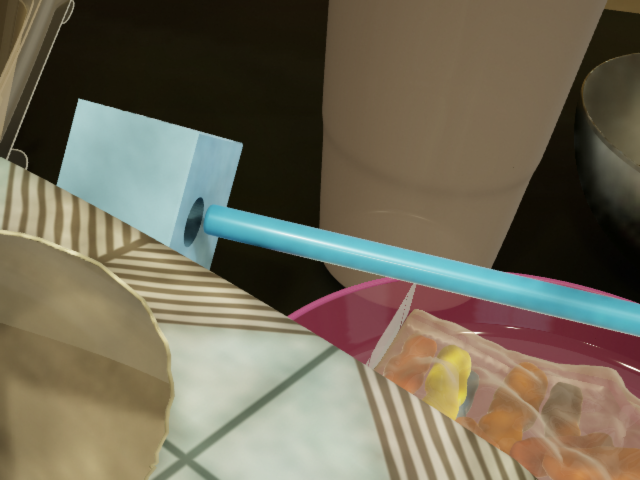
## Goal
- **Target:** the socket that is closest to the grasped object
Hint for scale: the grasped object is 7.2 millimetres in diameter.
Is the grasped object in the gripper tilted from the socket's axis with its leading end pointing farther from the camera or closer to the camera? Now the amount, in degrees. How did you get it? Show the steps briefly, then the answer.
If it were straight, the grasped object would be seen about 75° from end-on
It's seen about 79° from end-on
Its tail end leans 79 - 75 = 4° farther from the camera, so its leading end points closer to the camera
Answer: closer, 4 deg

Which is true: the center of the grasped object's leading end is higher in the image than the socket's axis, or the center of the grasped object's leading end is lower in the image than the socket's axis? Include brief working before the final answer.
Leading end at [206, 218], socket at [193, 222]
Gap along the axis ≈ 2.9 mm
Pushed straight in, it lands at [194, 214]
Its miss has a component of 7.3 px up in the image
Scale that way ≈ 4.29 px/mm
Offset = 7.3 / 4.29 = 1.7 mm
Answer: higher

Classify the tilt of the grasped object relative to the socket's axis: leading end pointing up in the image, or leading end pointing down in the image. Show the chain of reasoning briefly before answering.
Leading end at [206, 218]
50 mm back along its center line: [416, 267]
If it were straight, that would be at [413, 278]
The difference has a component of 11.4 px up in the image
At about 4.42 px/mm, that's 11.4 / 4.42 = 2.6 mm
Its tail end leans asin(2.6 / 50) = 3° that way, so its leading end points down in the image
Answer: down
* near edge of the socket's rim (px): [186, 220]
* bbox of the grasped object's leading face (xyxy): [201, 203, 210, 233]
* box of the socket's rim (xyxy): [183, 197, 203, 247]
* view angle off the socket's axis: 74 deg
